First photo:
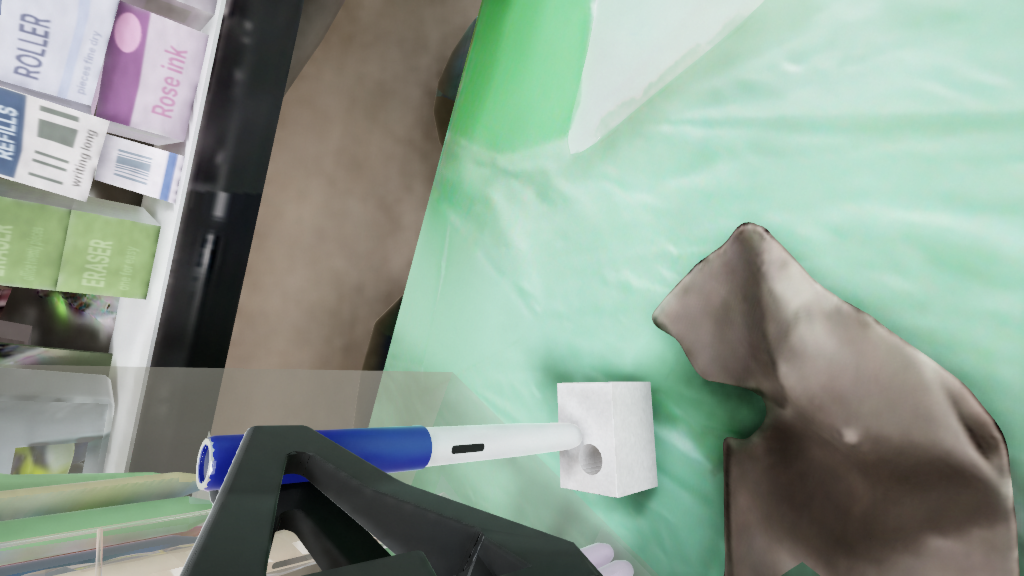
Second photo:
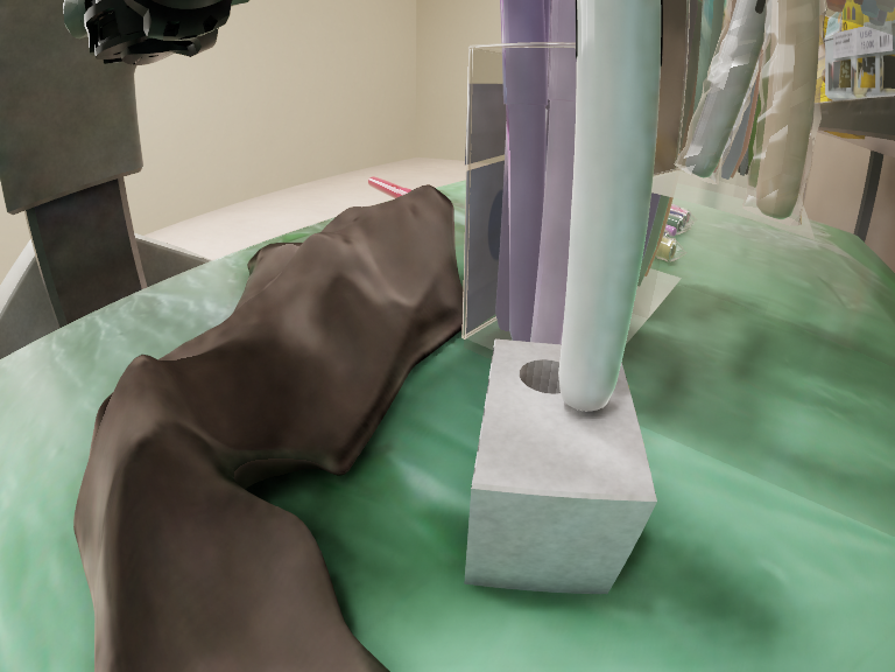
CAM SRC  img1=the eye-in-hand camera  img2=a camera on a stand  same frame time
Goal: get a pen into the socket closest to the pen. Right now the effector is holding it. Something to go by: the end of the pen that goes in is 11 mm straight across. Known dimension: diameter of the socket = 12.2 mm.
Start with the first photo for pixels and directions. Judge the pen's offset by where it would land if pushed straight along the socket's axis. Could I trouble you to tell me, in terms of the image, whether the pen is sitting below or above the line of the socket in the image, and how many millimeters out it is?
Above, 10 mm
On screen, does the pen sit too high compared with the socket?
Yes
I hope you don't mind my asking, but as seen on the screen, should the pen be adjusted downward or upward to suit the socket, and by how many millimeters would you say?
Downward, 10 mm
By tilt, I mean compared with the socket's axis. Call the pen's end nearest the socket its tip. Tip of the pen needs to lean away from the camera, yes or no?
No
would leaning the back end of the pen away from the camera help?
yes
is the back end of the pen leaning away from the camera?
no
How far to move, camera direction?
4 mm toward the camera.
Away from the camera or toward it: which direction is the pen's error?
Away from the camera.
